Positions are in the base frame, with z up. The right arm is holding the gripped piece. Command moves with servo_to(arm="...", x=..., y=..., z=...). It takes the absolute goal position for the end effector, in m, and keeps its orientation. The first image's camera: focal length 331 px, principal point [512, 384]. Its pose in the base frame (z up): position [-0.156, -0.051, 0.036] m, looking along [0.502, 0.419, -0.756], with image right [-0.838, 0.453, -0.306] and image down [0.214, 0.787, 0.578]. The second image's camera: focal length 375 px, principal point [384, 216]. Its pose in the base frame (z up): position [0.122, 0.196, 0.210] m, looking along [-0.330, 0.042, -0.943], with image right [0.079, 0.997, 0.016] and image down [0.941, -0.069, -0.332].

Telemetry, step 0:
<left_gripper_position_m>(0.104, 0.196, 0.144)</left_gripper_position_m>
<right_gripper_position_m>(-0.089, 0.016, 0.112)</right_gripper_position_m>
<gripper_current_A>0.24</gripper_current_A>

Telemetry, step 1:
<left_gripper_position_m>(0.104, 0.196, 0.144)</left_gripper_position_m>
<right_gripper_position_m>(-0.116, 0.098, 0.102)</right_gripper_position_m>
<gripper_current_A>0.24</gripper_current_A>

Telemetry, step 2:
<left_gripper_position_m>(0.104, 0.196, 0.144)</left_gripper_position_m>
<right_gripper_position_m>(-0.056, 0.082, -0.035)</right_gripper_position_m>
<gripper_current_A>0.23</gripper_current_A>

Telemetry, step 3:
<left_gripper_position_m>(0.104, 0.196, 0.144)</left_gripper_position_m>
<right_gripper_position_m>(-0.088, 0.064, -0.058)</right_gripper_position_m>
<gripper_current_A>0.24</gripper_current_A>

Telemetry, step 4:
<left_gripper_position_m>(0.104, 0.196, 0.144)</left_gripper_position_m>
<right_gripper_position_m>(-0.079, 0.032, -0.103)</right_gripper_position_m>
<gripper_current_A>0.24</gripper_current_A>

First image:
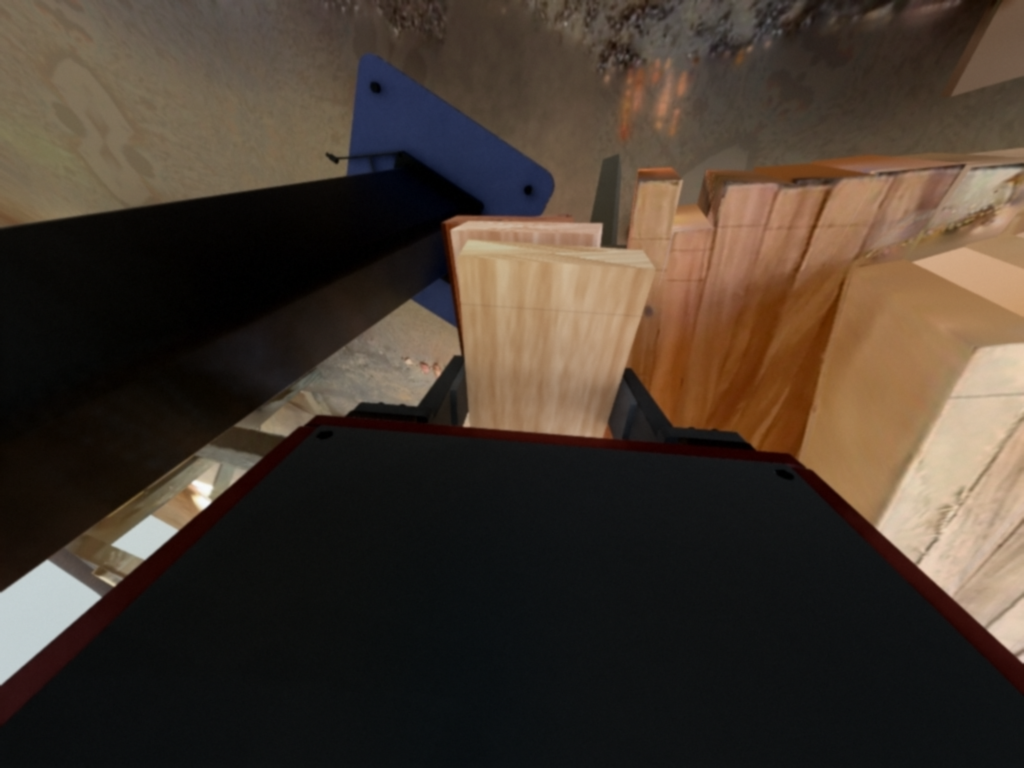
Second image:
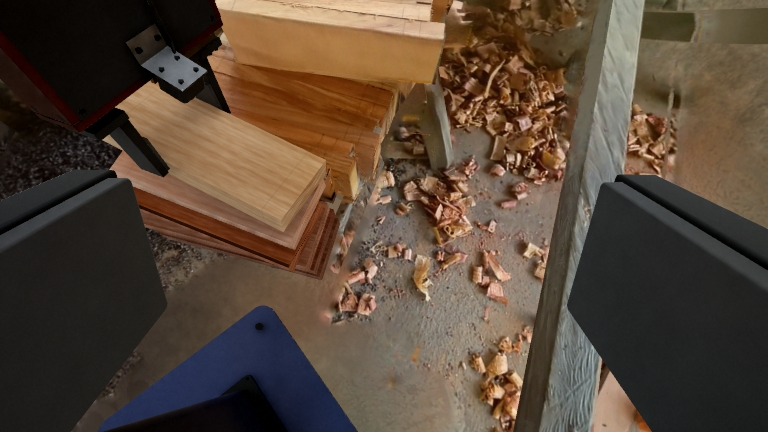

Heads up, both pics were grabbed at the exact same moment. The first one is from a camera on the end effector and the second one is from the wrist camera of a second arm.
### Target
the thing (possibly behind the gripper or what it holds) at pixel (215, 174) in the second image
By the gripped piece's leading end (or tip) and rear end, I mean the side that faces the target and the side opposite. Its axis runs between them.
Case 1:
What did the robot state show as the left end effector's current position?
(0.104, 0.196, 0.144)

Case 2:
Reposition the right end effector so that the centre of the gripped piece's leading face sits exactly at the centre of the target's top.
servo_to(arm="right", x=-0.068, y=0.027, z=-0.118)

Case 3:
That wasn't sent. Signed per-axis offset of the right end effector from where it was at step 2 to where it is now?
(-0.023, -0.050, -0.068)

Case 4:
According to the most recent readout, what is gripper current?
0.24 A
